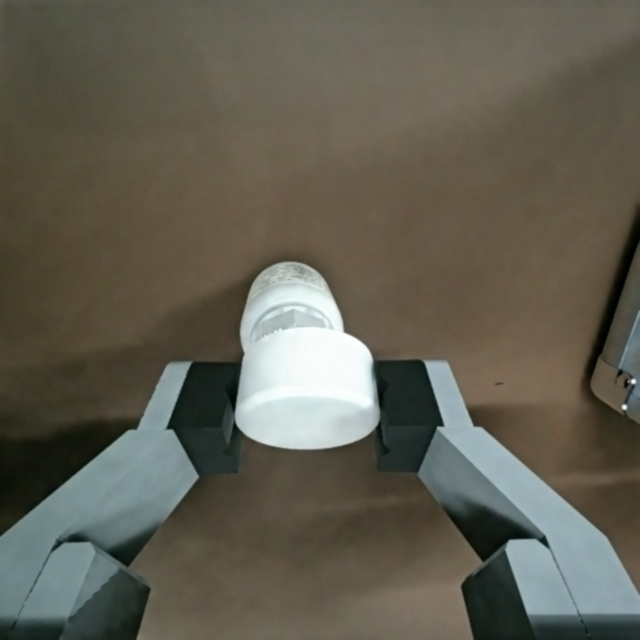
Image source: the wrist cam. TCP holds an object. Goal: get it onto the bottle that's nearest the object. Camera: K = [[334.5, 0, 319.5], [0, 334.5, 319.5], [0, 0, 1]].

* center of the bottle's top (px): [295, 365]
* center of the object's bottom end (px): [308, 366]
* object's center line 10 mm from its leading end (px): [308, 406]
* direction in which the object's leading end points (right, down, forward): [-0.02, -0.77, 0.64]
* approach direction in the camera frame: [-0.11, -0.38, 0.92]
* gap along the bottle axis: 11.7 mm
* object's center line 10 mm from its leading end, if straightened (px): [311, 391]
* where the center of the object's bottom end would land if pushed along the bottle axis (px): [304, 343]
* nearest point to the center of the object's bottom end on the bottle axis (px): [297, 390]

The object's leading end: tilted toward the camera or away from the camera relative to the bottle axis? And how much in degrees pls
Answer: 27 deg toward

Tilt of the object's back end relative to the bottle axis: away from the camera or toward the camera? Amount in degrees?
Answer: 27 deg away

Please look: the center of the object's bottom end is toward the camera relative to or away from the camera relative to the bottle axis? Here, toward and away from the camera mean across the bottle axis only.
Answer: toward

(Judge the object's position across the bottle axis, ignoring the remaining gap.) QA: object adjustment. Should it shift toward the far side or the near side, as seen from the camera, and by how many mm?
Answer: Far side, 6.2 mm

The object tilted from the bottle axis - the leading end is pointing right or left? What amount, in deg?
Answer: 6 deg right

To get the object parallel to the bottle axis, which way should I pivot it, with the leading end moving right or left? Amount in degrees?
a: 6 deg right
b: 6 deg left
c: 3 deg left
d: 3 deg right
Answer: b
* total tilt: 28 deg
